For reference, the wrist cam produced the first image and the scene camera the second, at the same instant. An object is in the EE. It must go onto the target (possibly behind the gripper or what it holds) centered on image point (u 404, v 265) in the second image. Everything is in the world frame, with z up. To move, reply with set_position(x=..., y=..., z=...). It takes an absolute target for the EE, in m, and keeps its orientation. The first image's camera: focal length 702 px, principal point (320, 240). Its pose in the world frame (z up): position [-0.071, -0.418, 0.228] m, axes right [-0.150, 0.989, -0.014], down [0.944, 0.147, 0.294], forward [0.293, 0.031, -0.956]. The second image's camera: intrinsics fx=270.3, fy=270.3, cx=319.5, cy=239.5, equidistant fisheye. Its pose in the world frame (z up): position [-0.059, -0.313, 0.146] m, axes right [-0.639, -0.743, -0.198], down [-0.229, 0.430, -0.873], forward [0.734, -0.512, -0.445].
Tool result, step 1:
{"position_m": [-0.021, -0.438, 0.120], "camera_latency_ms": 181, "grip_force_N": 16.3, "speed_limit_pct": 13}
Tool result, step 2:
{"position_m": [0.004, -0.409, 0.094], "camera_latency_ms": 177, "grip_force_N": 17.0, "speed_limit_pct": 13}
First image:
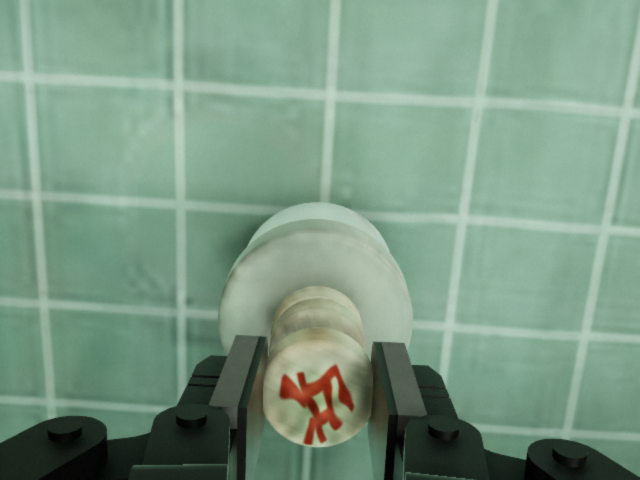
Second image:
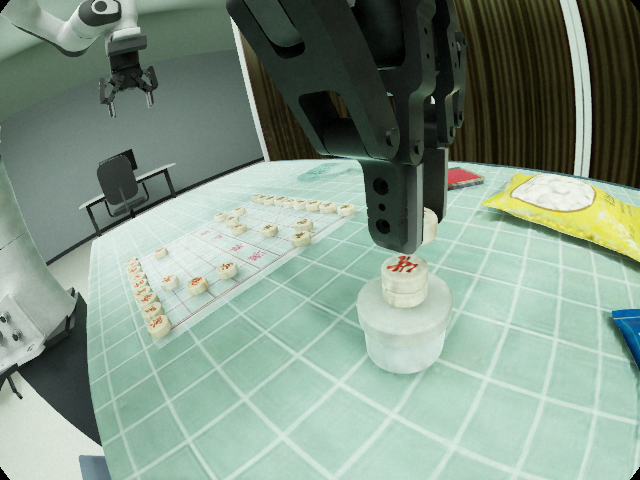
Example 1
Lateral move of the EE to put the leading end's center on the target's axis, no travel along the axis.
set_position(x=0.008, y=-0.409, z=0.094)

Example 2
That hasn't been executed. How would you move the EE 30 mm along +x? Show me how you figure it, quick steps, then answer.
Now at [0.004, -0.409, 0.094]
Move by [0.030, 0.000, 0.000]
x: 0.004 + 0.030 = 0.034
y: -0.409 + 0.000 = -0.409
z: 0.094 + 0.000 = 0.094
Answer: set_position(x=0.034, y=-0.409, z=0.094)
